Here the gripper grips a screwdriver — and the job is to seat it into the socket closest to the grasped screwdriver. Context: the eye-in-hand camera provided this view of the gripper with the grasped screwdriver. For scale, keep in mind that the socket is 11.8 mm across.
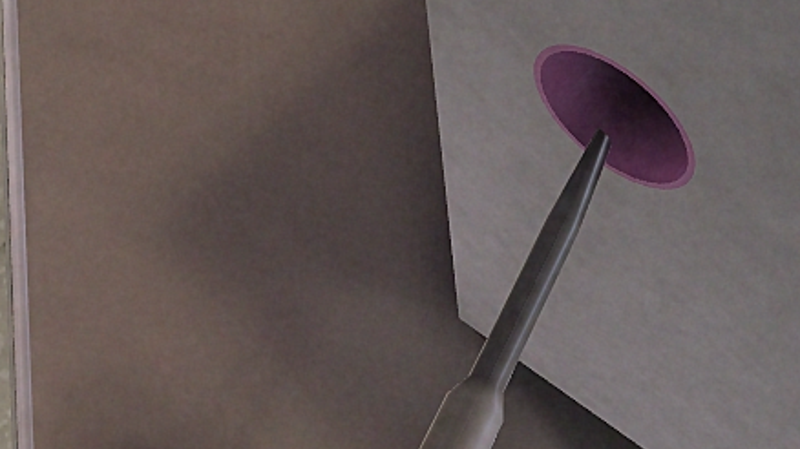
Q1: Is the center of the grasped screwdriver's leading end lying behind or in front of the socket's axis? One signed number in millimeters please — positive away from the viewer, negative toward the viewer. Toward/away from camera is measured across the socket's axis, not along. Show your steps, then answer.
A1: Leading end at (604, 136), socket at (612, 118)
Gap along the axis ≈ 2.1 mm
Pushed straight in, it lands at (624, 113)
Its miss has a component of 11.6 px toward the viewer
Scale that way ≈ 7.19 px/mm
Offset = 11.6 / 7.19 = 1.6 mm
Final answer: -1.6

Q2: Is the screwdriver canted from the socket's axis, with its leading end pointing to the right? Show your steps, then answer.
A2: Leading end at (604, 136)
20 mm back along its center line: (471, 415)
If it were straight, that would be at (404, 372)
The difference has a component of 78.0 px to the right
At about 17.52 px/mm, that's 78.0 / 17.52 = 4.5 mm
Its tail end leans asin(4.5 / 20) = 13° that way, so its leading end points to the left
Final answer: No

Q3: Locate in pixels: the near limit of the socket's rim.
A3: (640, 85)

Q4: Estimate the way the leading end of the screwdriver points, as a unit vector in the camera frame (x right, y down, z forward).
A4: [0.41, -0.78, 0.47]
